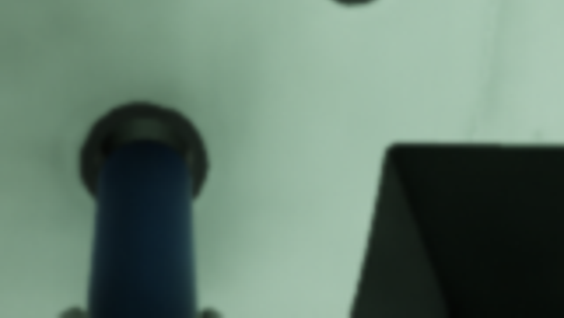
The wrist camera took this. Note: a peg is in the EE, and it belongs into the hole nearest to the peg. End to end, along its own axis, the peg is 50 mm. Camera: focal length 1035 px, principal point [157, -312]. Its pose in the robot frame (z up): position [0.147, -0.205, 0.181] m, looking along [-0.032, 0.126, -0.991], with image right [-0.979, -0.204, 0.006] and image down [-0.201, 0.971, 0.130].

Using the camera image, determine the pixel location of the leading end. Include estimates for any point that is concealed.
[144, 180]
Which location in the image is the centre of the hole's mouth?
[144, 164]
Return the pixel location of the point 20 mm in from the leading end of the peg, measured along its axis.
[143, 259]
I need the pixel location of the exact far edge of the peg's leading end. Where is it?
[144, 223]
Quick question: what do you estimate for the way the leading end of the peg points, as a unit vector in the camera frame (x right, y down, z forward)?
[0.00, -0.13, 0.99]
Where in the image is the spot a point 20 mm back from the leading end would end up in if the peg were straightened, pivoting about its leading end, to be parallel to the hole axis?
[144, 259]
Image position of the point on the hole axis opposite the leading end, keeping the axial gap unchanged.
[144, 170]
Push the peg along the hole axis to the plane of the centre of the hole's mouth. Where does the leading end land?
[144, 174]
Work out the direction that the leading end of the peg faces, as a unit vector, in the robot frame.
[-0.01, 0.00, -1.00]
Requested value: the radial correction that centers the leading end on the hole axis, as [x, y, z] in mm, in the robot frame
[0.5, -1.9, 0.0]
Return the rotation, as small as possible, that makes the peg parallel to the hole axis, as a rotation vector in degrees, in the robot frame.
[0, 0, 0]
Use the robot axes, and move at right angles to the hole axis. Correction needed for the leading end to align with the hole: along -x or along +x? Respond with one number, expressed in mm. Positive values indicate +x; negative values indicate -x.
1
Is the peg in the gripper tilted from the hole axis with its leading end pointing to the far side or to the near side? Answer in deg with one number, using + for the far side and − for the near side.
0.0
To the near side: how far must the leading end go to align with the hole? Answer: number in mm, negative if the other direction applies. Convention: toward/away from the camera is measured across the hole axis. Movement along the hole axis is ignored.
2
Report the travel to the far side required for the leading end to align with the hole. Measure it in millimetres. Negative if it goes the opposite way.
-2
